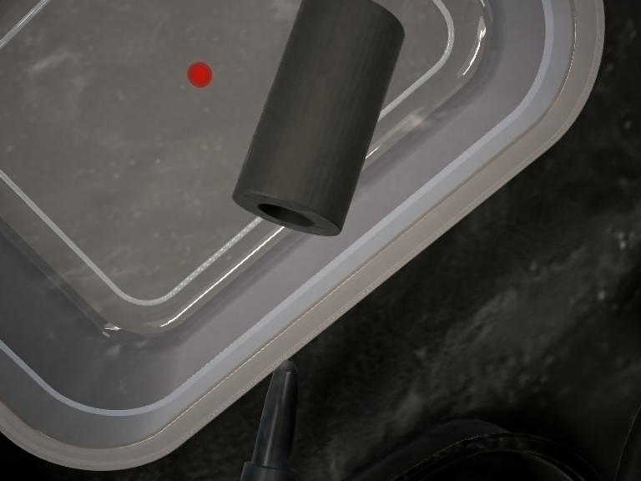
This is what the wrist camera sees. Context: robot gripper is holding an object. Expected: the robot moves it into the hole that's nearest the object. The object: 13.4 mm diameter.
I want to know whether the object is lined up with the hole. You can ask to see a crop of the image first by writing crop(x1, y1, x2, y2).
crop(190, 141, 530, 481)
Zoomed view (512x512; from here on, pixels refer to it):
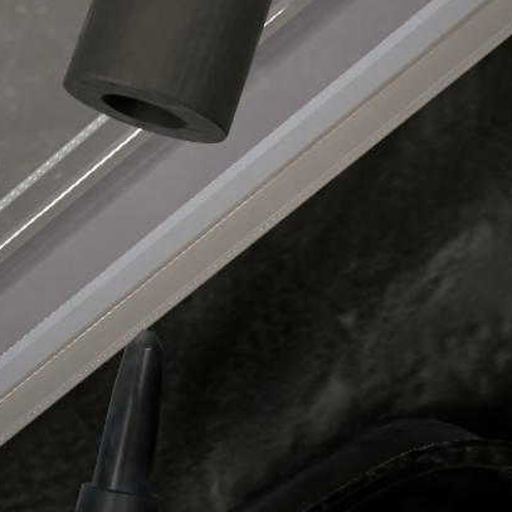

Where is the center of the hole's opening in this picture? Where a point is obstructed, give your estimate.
[144, 111]

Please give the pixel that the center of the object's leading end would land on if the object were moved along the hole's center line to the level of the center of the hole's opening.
[216, 123]

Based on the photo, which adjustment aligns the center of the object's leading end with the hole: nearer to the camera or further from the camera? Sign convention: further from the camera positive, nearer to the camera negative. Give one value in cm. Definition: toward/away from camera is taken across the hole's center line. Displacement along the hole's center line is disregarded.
0.84

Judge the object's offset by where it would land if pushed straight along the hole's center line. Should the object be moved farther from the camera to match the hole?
Yes

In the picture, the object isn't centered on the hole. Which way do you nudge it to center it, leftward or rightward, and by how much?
Leftward, 11.2 mm

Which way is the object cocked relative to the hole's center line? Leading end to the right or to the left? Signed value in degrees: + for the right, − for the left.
-8.9

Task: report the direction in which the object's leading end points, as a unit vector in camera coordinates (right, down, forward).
[0.16, -0.97, 0.20]

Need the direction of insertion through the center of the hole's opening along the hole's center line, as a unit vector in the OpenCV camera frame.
[0.31, -0.93, 0.20]

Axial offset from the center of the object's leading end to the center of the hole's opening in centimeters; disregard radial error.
3.28 cm

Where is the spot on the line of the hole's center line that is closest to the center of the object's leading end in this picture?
[76, 309]

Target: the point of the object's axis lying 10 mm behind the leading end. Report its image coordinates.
[136, 399]

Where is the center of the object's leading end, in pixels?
[148, 330]
